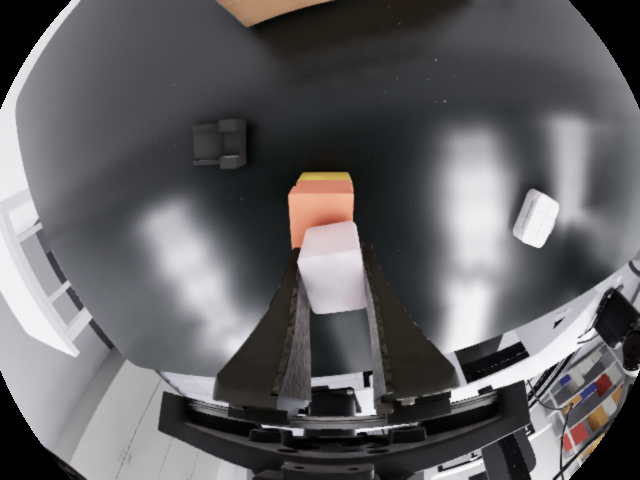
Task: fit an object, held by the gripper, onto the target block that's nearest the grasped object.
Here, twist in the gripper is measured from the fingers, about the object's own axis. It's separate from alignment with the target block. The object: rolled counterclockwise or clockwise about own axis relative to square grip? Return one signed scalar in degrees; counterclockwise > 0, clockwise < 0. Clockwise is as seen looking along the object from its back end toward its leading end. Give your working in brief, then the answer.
Across its leading end, its midline runs from (311, 254) to (359, 246)
Square in the fingers, that would run from (311, 252) to (359, 248)
So it's rolled about 5° counterclockwise
=> +5

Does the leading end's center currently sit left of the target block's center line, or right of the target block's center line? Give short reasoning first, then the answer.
Leading end at (335, 250), target block at (321, 225)
Gap along the axis ≈ 2.7 mm
Pushed straight on, it lands at (335, 248)
Its miss has a component of 14.7 px right
Scale that way ≈ 1.87 px/mm
Offset = 14.7 / 1.87 = 7.9 mm
=> Right

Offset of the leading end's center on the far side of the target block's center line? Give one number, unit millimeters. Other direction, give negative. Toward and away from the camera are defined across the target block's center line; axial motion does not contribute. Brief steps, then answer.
Leading end at (335, 250), target block at (321, 225)
Gap along the axis ≈ 2.7 mm
Pushed straight on, it lands at (335, 248)
Its miss has a component of 22.8 px farther from the camera
Scale that way ≈ 1.68 px/mm
Offset = 22.8 / 1.68 = 13.6 mm
=> +13.6

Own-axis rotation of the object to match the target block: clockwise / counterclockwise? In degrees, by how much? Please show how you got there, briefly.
Across its leading end, its midline runs from (311, 254) to (359, 246)
Matched to the target block, that would run from (311, 250) to (359, 251)
So it's rolled about 11° counterclockwise
=> Clockwise, 11 deg
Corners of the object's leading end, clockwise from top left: (304, 227), (355, 219), (363, 271), (317, 278)
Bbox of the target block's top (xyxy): [287, 192, 354, 254]
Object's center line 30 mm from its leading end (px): (334, 284)
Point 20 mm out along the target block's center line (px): (319, 242)
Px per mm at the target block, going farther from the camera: 1.8
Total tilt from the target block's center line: 1 deg
